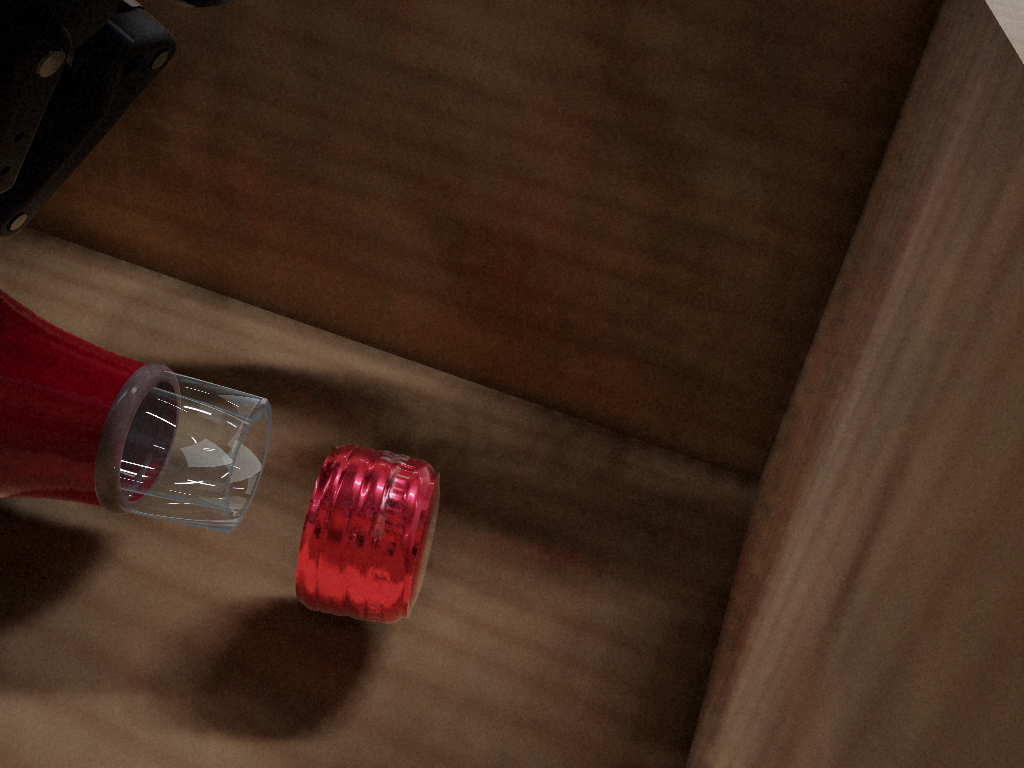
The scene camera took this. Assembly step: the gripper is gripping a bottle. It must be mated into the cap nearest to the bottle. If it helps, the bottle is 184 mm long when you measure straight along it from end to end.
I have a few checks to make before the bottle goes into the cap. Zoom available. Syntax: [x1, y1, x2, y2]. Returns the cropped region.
[0, 230, 490, 720]
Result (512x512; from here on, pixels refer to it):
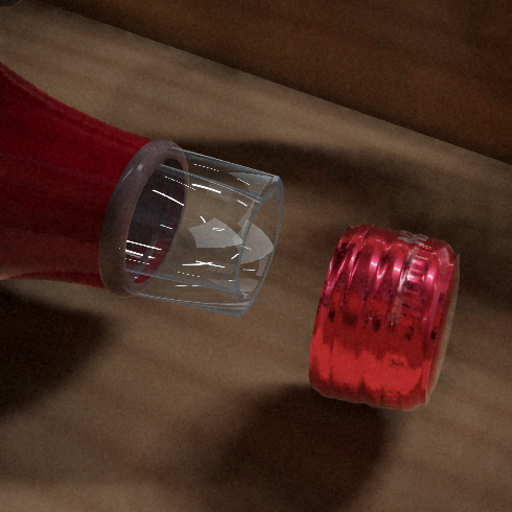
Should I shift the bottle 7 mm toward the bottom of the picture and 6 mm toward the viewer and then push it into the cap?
Not yet. Swing the bottle's tail end 2.3° toward the bottom of the picture, pivoting on its leading end. Then make that move, and slide it straight in.
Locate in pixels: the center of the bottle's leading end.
(258, 245)
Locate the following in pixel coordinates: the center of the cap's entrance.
(335, 306)
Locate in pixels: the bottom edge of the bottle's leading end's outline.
(237, 317)
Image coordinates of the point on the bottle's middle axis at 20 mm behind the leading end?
(144, 217)
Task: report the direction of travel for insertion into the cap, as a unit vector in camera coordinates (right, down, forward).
[0.98, 0.20, -0.01]
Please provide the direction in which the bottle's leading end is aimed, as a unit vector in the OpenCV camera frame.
[0.97, 0.24, 0.00]
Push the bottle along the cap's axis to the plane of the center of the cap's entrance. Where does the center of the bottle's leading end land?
(351, 264)
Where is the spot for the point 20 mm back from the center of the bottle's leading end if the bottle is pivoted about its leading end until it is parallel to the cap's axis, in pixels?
(143, 221)
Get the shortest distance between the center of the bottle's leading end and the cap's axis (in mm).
9 mm
